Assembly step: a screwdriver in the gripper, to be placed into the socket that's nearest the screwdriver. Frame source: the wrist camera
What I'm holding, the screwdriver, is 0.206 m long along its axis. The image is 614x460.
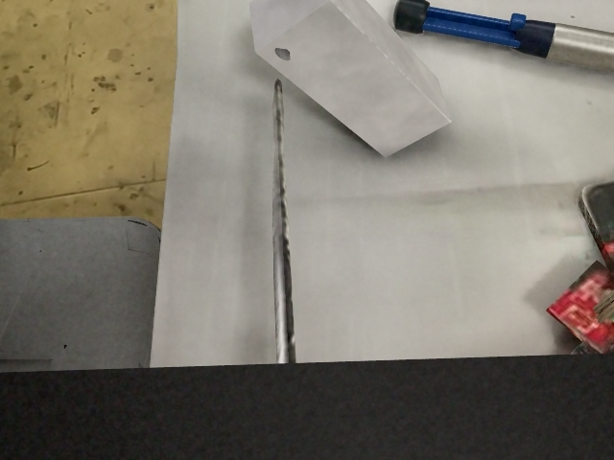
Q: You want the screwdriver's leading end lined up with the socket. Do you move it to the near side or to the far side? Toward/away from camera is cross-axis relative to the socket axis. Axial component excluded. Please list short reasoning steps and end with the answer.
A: Leading end at (278, 79), socket at (283, 53)
Gap along the axis ≈ 9.5 mm
Pushed straight in, it lands at (275, 60)
Its miss has a component of 5.4 px to the far side
Scale that way ≈ 2.07 px/mm
Offset = 5.4 / 2.07 = 2.6 mm
Final answer: Near side

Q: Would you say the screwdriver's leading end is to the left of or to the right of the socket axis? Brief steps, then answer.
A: Leading end at (278, 79), socket at (283, 53)
Gap along the axis ≈ 9.5 mm
Pushed straight in, it lands at (275, 60)
Its miss has a component of 9.2 px left
Scale that way ≈ 2.8 px/mm
Offset = 9.2 / 2.8 = 3.3 mm
Final answer: Left

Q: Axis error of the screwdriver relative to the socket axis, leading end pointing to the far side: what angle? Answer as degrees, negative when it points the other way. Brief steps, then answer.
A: If it were straight, the screwdriver would be seen about 46° from end-on
It's seen about 44° from end-on
Its rear end leans 46 - 44 = 2° to the near side, so its leading end points to the far side
Final answer: 2

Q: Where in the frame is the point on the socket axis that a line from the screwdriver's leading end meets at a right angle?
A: (286, 73)

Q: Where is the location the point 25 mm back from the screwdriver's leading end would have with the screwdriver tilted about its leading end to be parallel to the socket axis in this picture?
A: (286, 134)
